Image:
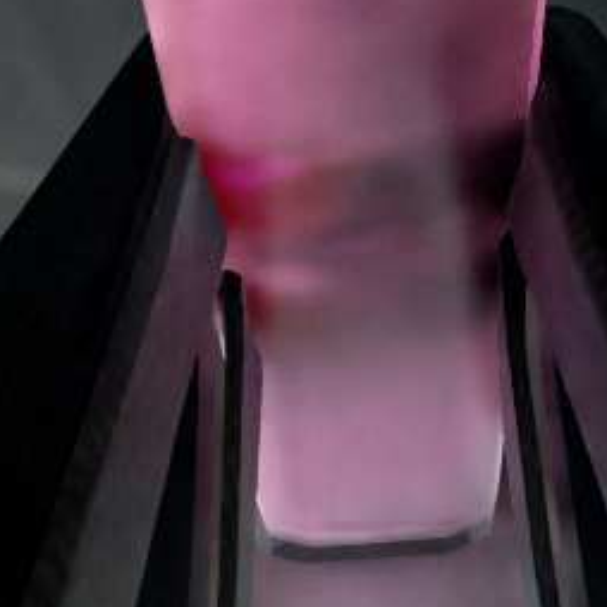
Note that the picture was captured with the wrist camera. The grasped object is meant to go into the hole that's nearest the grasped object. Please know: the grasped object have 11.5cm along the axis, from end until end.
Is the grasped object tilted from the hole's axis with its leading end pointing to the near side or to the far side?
Far side
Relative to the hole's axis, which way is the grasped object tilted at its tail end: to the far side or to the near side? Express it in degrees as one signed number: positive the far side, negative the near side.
-4
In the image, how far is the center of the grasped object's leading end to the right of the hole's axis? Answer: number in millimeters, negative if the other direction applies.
0.6
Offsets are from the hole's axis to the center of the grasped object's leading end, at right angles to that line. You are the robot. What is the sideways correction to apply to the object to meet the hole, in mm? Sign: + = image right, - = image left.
-0.6 mm
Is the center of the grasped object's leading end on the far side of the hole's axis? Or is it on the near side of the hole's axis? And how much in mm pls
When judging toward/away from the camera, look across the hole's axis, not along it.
0.0 mm
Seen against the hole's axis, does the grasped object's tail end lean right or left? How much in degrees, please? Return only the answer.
1° left
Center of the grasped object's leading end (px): [376, 475]
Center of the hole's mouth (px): [369, 480]
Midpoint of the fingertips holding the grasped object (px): [354, 106]
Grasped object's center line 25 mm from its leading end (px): [368, 359]
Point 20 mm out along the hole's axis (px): [365, 374]
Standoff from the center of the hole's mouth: 1.1 mm
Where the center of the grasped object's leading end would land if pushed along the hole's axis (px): [376, 480]
